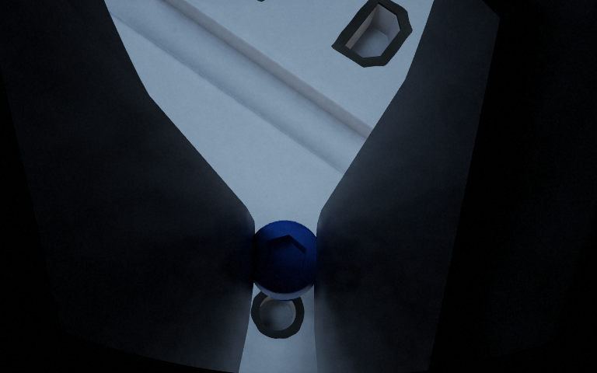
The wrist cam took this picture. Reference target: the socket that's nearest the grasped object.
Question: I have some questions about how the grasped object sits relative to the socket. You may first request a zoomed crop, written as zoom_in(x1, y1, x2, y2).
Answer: zoom_in(210, 210, 340, 340)
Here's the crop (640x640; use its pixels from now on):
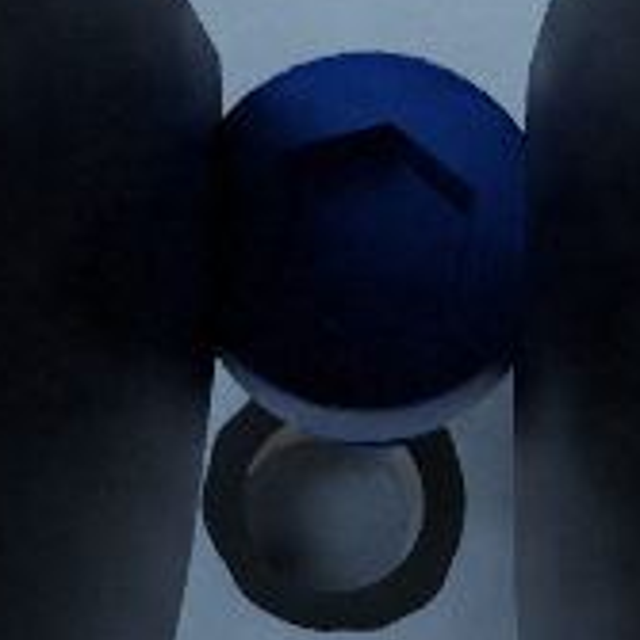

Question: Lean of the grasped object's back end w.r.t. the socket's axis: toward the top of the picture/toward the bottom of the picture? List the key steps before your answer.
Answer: Lower end at (374, 353)
20 mm back along its center line: (369, 269)
If it were straight, that would be at (427, 255)
The difference has a component of 15.0 px toward the bottom of the picture
At about 26.41 px/mm, that's 15.0 / 26.41 = 0.6 mm
Its back end leans asin(0.6 / 20) = 2° that way, so its lower end points toward the top of the picture
Answer: Down

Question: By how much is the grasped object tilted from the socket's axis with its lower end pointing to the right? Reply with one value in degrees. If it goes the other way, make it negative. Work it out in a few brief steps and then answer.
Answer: Lower end at (374, 353)
20 mm back along its center line: (369, 269)
If it were straight, that would be at (427, 255)
The difference has a component of 57.4 px to the left
At about 26.84 px/mm, that's 57.4 / 26.84 = 2.1 mm
Its back end leans asin(2.1 / 20) = 6° that way, so its lower end points to the right
Answer: 6

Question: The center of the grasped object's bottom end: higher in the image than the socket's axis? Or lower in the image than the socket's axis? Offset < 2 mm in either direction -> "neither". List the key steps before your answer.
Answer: Lower end at (374, 353), socket at (335, 498)
Gap along the axis ≈ 18.5 mm
Pushed straight in, it lands at (337, 423)
Its miss has a component of 75.9 px toward the top of the picture
Scale that way ≈ 20.62 px/mm
Offset = 75.9 / 20.62 = 3.7 mm
Answer: Higher
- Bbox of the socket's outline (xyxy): [244, 408, 425, 591]
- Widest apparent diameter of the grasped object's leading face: 193 px
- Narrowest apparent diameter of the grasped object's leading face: 188 px
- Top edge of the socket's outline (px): (336, 407)
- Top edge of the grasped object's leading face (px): (375, 258)
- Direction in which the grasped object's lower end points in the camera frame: [-0.01, 0.30, 0.95]
